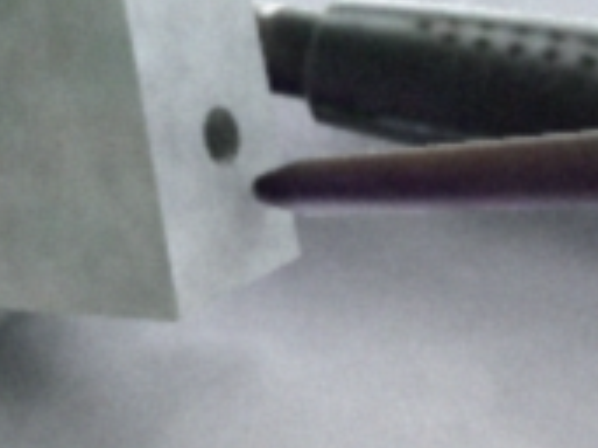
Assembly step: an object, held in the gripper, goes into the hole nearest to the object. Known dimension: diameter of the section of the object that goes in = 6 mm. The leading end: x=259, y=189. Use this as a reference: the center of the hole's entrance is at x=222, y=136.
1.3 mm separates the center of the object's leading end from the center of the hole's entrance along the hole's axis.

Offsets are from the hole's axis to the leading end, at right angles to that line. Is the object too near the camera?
No
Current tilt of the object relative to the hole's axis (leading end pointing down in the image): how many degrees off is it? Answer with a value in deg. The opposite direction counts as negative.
0
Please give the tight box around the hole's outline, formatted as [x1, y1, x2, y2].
[203, 106, 239, 166]
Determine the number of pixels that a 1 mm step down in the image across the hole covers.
9.2
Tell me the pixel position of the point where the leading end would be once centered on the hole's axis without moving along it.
x=231, y=135
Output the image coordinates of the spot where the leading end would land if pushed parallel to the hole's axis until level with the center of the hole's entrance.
x=250, y=190
